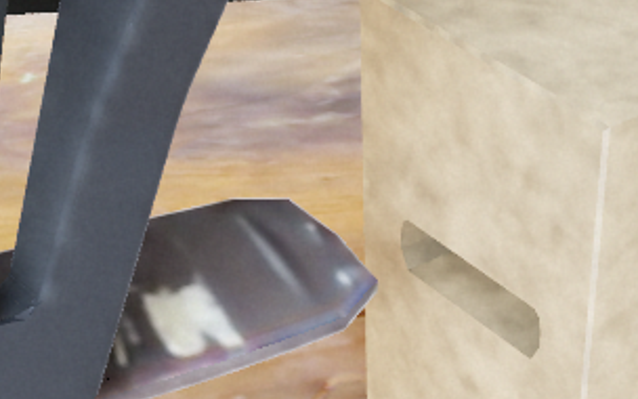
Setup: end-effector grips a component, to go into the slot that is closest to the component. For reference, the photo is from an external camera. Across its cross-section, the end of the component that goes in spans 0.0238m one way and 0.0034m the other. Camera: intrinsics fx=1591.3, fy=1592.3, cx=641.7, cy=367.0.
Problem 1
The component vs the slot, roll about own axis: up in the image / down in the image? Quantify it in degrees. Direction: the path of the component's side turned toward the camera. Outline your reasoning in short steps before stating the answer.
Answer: Across its leading end, its midline runs from (311, 212) to (383, 291)
Matched to the slot, that would run from (309, 223) to (385, 279)
So it's rolled about 13° down in the image
Answer: Down, 13°
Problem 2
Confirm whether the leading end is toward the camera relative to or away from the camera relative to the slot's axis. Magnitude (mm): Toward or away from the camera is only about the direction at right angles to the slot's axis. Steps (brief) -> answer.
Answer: Leading end at (346, 251), slot at (467, 288)
Gap along the axis ≈ 18.7 mm
Pushed straight in, it lands at (468, 202)
Its miss has a component of 34.5 px toward the camera
Scale that way ≈ 4.24 px/mm
Offset = 34.5 / 4.24 = 8.1 mm
Answer: Toward, 8.1 mm
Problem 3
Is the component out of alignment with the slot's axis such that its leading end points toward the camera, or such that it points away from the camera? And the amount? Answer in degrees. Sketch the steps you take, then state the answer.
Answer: Leading end at (346, 251)
20 mm back along its center line: (198, 293)
If it were straight, that would be at (199, 310)
The difference has a component of 5.1 px toward the camera
At about 3.69 px/mm, that's 5.1 / 3.69 = 1.4 mm
Its rear end leans asin(1.4 / 20) = 4° that way, so its leading end points away from the camera
Answer: Away, 4°
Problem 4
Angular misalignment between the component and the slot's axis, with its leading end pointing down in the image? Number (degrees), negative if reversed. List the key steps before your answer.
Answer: Leading end at (346, 251)
20 mm back along its center line: (198, 293)
If it were straight, that would be at (199, 310)
The difference has a component of 15.3 px up in the image
At about 9.1 px/mm, that's 15.3 / 9.1 = 1.7 mm
Its rear end leans asin(1.7 / 20) = 5° that way, so its leading end points down in the image
Answer: 5
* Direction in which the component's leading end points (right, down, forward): [0.70, -0.28, 0.66]
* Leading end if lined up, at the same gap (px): (350, 340)
